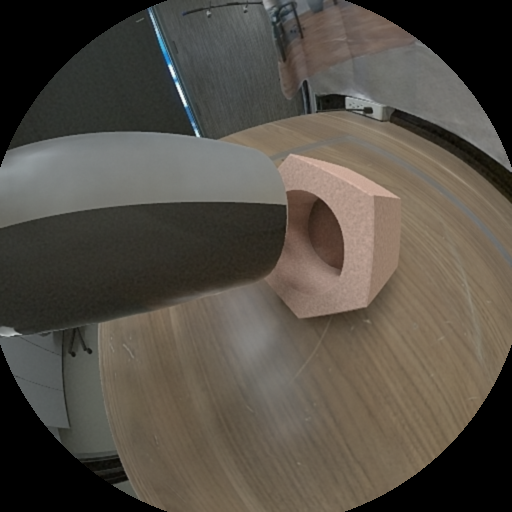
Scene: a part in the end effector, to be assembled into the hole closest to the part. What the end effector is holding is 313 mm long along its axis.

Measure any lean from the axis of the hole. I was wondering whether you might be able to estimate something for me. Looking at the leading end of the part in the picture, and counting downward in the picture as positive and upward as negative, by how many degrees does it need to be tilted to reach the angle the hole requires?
-5°

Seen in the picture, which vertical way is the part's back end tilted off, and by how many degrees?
Up, 5°

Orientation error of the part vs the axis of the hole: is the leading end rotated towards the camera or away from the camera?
away

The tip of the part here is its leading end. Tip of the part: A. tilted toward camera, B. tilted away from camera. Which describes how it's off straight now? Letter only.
B

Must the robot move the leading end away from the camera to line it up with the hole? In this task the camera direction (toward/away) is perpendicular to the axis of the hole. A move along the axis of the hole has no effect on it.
yes

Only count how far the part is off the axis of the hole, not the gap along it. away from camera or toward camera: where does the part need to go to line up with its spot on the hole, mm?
away from camera, 2.8 mm
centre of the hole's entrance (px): (297, 243)
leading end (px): (239, 215)
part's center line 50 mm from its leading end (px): (78, 229)
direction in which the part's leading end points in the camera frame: [0.77, -0.14, 0.62]
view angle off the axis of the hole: 43 deg
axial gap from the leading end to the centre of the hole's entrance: 27.8 mm
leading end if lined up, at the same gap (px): (244, 259)
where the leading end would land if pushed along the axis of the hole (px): (294, 209)
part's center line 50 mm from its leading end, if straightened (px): (83, 248)
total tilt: 7 deg
